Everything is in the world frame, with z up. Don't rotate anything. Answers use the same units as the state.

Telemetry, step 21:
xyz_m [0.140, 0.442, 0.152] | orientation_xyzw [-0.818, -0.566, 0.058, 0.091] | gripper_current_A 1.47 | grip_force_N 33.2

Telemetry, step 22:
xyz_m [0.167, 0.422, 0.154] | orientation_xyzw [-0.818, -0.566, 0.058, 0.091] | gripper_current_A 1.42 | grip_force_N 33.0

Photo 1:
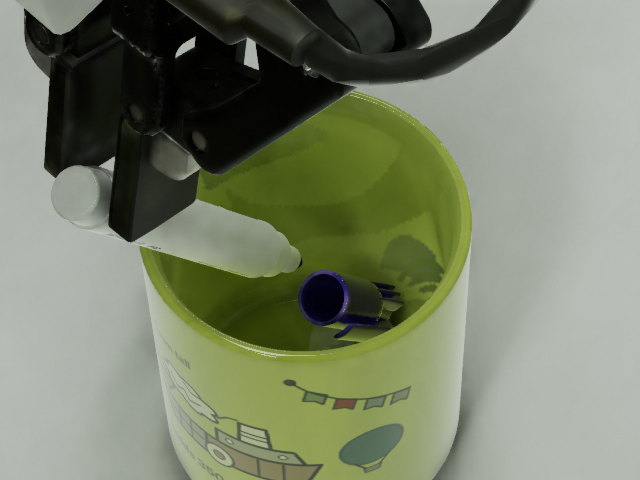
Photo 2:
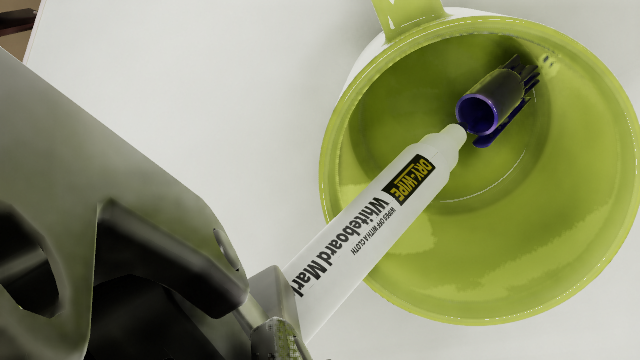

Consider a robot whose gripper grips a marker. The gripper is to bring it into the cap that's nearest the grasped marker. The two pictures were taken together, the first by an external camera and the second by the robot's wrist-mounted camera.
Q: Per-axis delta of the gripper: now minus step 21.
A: [0.027, -0.020, 0.002]
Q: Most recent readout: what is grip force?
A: 33.0 N
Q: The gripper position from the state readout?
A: [0.167, 0.422, 0.154]
